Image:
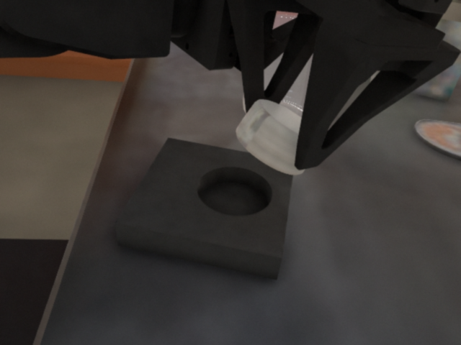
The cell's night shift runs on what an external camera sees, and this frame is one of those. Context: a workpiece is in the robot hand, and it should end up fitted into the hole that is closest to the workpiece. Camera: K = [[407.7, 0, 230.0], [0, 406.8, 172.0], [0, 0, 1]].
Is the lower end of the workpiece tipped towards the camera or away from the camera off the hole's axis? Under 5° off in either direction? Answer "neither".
Towards
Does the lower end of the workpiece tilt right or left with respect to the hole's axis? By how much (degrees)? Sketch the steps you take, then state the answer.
Lower end at (269, 151)
20 mm back along its center line: (289, 119)
If it were straight, that would be at (274, 118)
The difference has a component of 15.6 px right
At about 2.0 px/mm, that's 15.6 / 2.0 = 7.8 mm
Its rear end leans asin(7.8 / 20) = 23° that way, so its lower end points left
Answer: Left, 23°
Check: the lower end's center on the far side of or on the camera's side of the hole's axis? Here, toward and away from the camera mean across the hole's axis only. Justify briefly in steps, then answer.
Lower end at (269, 151), hole at (234, 189)
Gap along the axis ≈ 27.8 mm
Pushed straight in, it lands at (262, 191)
Its miss has a component of 2.3 px away from the camera
Scale that way ≈ 1.11 px/mm
Offset = 2.3 / 1.11 = 2.1 mm
Answer: Far side
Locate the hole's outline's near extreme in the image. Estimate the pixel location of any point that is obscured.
(229, 215)
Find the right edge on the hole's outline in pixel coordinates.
(272, 195)
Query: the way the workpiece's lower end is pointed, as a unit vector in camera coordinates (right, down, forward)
[-0.49, 0.77, 0.41]
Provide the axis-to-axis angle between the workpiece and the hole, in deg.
26°
